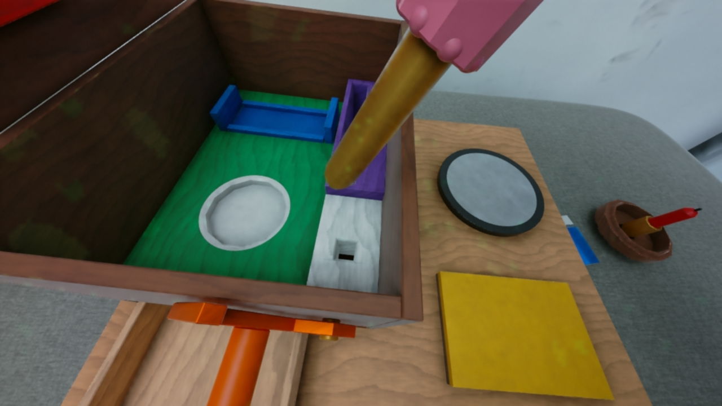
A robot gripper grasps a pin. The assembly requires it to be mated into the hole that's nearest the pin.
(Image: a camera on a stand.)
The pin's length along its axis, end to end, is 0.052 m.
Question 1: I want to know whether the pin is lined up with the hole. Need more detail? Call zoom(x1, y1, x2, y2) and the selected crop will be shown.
zoom(150, 20, 440, 310)
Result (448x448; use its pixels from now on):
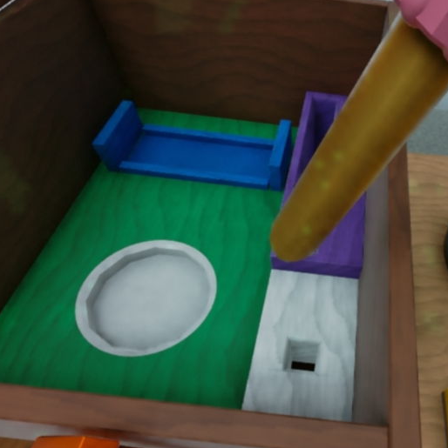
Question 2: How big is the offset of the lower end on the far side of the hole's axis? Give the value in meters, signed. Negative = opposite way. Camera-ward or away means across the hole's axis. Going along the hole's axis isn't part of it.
0.000
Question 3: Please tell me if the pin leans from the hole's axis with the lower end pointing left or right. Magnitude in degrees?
left, 25°
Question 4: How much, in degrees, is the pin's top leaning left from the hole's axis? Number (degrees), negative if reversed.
-25
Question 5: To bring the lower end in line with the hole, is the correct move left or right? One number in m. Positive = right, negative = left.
0.003
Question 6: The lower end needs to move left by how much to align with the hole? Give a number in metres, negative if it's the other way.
-0.003
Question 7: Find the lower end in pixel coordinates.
(283, 252)
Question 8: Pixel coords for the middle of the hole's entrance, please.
(302, 354)
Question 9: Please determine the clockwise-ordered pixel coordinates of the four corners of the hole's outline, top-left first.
(288, 337), (321, 341), (317, 373), (283, 369)
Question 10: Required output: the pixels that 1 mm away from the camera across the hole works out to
3.9
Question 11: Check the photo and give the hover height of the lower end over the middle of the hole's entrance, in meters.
0.043 m
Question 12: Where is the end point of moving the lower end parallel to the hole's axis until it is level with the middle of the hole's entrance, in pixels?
(290, 355)
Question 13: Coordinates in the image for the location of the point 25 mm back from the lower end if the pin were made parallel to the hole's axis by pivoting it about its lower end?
(270, 48)
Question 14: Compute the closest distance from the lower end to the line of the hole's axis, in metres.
0.003 m
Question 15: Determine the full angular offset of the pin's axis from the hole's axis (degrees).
25°
